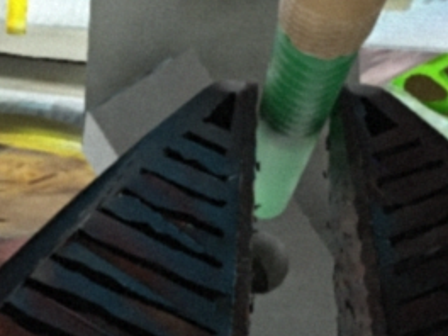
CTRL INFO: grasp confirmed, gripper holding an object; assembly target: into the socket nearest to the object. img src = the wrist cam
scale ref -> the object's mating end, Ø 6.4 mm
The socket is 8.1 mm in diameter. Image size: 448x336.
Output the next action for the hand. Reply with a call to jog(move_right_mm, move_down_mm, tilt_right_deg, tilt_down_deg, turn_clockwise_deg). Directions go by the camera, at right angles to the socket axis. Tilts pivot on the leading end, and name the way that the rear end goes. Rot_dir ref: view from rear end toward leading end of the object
jog(-0.6, 8.0, 5, -3, 0)
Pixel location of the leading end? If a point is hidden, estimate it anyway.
(265, 194)
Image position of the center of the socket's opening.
(258, 261)
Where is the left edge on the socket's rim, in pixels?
(227, 261)
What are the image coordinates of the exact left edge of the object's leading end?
(240, 194)
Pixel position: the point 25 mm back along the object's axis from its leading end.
(273, 169)
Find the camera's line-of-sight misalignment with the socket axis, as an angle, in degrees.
10
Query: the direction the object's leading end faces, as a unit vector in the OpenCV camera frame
[0.04, 0.35, 0.93]
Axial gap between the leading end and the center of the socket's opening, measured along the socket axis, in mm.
Unclear from nearly end-on: about 0 to 24 mm. A side view would help.
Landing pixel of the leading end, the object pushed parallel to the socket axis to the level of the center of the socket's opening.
(260, 200)
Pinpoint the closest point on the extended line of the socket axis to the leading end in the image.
(263, 256)
